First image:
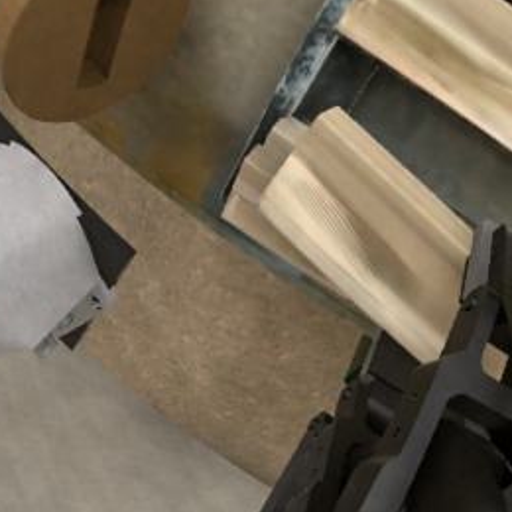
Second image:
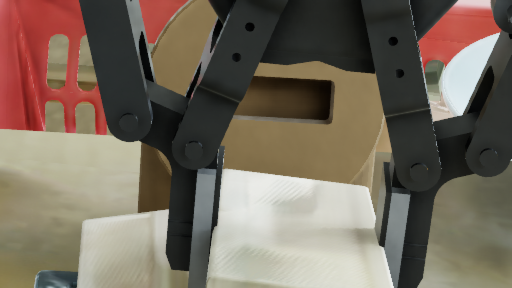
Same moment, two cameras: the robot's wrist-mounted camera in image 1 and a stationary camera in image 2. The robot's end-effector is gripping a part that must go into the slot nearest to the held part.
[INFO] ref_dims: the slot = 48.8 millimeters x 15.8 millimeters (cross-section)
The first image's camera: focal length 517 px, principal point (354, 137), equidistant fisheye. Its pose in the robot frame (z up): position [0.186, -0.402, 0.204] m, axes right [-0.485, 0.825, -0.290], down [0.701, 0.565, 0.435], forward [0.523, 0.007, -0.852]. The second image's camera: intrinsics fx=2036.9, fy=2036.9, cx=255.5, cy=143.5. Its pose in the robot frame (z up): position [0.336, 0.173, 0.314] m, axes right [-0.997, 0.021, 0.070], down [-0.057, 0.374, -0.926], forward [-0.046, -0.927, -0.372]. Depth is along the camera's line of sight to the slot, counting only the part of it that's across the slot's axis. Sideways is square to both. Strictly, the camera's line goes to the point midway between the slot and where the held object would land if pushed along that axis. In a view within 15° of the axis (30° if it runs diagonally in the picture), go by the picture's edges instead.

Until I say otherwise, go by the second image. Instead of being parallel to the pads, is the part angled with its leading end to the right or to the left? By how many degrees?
0°
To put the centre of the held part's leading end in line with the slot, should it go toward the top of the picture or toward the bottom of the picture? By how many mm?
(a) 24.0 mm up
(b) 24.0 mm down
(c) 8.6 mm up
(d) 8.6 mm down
a
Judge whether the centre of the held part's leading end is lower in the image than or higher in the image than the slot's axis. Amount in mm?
Lower, 24.0 mm
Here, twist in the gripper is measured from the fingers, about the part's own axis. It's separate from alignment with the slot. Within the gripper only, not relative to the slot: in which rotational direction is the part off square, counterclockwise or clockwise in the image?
Clockwise
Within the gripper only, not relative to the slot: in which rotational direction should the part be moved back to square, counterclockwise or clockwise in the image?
Counterclockwise
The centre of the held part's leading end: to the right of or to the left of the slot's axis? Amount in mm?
Right, 4.9 mm
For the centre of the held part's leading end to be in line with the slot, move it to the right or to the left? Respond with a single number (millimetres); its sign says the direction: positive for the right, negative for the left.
-4.9
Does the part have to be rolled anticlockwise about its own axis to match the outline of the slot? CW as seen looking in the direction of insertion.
Yes
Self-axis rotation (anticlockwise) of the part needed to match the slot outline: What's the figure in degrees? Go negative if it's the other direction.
4
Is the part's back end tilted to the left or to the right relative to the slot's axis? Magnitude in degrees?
Left, 3°
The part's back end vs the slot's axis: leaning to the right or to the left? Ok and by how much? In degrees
Left, 3°
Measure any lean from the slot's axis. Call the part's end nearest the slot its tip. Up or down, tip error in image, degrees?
Up 3°
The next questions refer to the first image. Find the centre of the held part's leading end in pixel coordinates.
(293, 157)
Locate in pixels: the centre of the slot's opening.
(103, 38)
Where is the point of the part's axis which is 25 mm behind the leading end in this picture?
(346, 207)
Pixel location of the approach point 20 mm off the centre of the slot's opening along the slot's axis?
(130, 69)
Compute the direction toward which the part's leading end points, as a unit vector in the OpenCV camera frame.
[-0.72, -0.67, 0.15]
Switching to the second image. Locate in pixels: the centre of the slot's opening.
(265, 98)
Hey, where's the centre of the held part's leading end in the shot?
(292, 198)
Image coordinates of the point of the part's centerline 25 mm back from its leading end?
(293, 214)
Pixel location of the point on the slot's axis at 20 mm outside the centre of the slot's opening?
(267, 103)
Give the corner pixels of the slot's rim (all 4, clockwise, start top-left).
(197, 72), (335, 80), (332, 124), (195, 117)
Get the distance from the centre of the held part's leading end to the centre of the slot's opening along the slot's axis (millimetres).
84.4 mm
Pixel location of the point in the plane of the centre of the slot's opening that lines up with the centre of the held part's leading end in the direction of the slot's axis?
(278, 166)
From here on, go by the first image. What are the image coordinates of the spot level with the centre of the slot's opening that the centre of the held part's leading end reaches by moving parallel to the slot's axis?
(155, 18)
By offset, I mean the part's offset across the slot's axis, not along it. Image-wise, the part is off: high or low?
High
